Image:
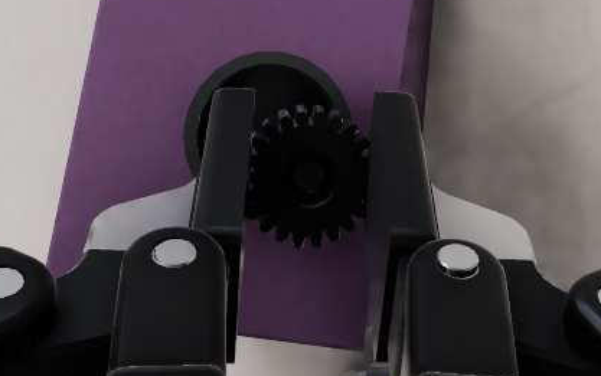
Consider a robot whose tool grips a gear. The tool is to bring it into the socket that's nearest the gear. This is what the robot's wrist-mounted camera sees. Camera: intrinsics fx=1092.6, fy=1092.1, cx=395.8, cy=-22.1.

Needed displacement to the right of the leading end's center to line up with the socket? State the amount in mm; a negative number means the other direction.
-6.1

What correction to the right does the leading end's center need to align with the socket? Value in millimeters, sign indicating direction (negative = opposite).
-6.1

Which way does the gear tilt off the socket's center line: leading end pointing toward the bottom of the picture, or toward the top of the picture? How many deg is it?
Up, 7 deg

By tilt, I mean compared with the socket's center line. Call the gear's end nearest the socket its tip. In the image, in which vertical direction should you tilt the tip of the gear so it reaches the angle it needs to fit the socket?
Down

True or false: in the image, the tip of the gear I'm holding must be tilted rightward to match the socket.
False

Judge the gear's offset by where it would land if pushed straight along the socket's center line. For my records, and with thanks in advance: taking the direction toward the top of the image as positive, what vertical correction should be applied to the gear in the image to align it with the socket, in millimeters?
+5.9 mm

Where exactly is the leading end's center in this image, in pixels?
(307, 169)

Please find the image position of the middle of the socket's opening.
(269, 135)

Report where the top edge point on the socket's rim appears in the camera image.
(270, 63)

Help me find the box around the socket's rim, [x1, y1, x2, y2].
[197, 64, 339, 207]

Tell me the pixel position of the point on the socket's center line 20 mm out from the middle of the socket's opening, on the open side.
(275, 130)

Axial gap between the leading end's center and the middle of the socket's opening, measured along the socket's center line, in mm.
Can't tell exactly from nearly end-on: about 0 to 13 mm. A look from the side would settle it.

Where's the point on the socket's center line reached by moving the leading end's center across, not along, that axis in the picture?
(271, 133)
